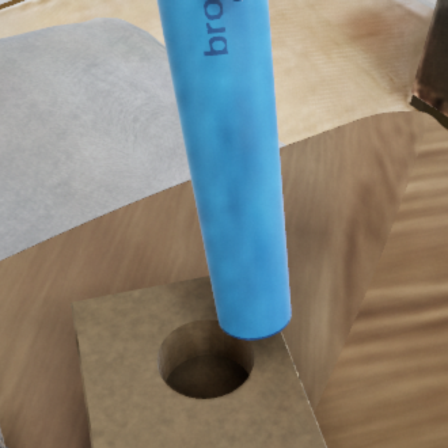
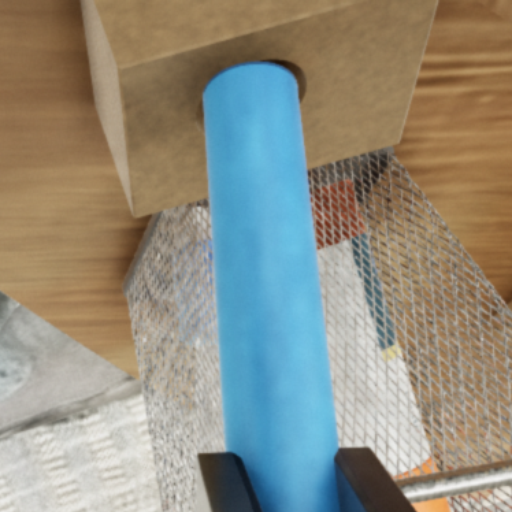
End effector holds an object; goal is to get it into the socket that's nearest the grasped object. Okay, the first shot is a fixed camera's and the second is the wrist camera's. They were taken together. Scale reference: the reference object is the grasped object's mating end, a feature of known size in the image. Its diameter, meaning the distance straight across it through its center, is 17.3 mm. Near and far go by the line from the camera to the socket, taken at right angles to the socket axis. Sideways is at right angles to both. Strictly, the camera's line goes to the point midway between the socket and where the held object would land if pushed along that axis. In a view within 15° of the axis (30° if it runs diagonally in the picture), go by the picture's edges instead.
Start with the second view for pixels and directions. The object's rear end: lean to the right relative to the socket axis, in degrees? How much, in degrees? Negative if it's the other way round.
-14.3

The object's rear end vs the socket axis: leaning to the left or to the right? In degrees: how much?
left, 14.3°

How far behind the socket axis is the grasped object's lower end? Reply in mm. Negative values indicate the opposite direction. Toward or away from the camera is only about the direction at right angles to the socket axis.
-13.2

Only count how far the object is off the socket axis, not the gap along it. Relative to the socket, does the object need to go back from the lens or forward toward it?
Back from the lens, 13.2 mm.
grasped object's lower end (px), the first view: [254, 316]
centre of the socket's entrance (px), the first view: [206, 357]
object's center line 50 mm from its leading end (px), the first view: [226, 104]
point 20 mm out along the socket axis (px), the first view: [201, 302]
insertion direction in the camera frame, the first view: [-0.06, 0.62, 0.79]
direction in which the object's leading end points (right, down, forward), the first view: [0.07, 0.77, 0.64]
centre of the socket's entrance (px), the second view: [251, 103]
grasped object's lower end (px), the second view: [249, 92]
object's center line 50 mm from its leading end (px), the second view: [272, 344]
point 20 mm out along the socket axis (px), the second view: [284, 184]
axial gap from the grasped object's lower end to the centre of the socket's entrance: 7.4 mm
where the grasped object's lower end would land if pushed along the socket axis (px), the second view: [237, 61]
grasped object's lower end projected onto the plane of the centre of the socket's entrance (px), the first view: [254, 335]

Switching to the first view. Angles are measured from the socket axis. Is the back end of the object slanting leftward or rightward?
It slants leftward.
